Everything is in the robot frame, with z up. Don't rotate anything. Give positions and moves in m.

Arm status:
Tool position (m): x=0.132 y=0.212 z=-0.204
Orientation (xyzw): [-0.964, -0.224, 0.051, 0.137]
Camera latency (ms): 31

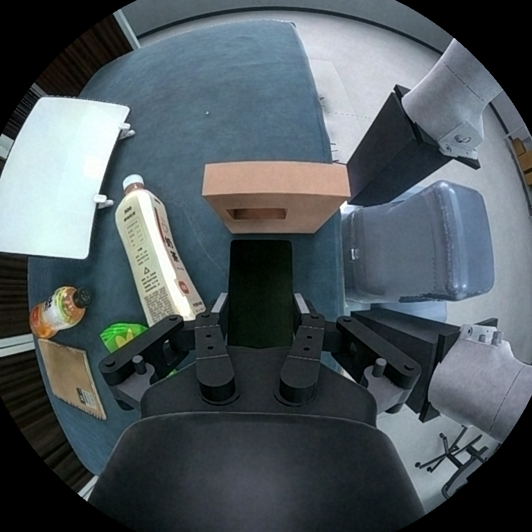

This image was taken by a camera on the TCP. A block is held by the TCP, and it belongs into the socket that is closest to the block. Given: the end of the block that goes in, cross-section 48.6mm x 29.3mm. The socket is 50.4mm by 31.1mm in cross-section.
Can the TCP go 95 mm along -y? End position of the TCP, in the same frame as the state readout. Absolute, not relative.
x=0.132 y=0.117 z=-0.204
